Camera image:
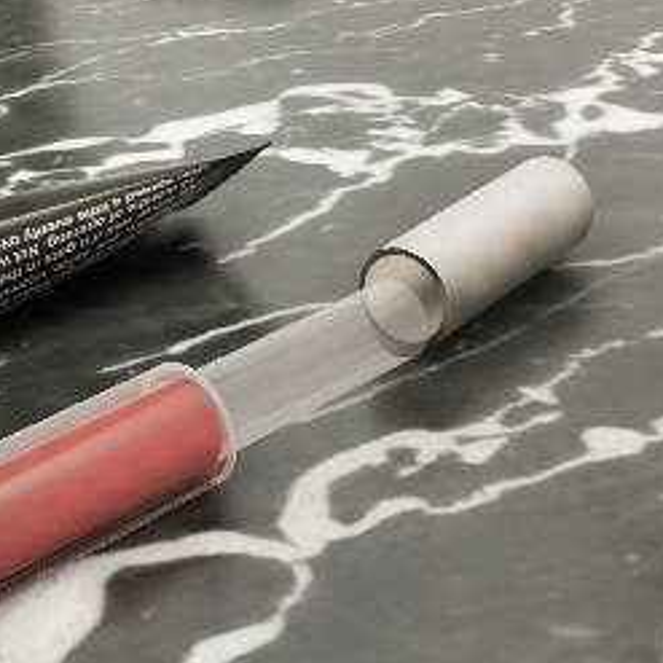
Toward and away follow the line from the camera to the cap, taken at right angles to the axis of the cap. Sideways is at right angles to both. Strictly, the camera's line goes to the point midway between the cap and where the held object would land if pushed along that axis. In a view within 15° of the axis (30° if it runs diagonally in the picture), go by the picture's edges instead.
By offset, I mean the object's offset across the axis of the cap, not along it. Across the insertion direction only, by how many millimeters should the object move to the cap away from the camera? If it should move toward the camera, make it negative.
-1.2 mm
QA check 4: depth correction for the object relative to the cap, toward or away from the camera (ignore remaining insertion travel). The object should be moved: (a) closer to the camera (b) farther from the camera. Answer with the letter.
a
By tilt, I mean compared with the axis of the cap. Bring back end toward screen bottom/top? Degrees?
Toward screen bottom, 5°
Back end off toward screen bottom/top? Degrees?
Toward screen top, 5°
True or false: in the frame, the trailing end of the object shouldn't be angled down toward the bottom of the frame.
False
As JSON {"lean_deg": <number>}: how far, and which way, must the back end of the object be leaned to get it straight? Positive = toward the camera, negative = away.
{"lean_deg": 6}
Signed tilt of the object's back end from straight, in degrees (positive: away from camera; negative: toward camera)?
+6°
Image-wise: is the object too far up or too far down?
Too far down
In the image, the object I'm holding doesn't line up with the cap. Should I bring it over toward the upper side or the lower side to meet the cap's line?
upper
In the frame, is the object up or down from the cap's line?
It's down from the line in the frame.
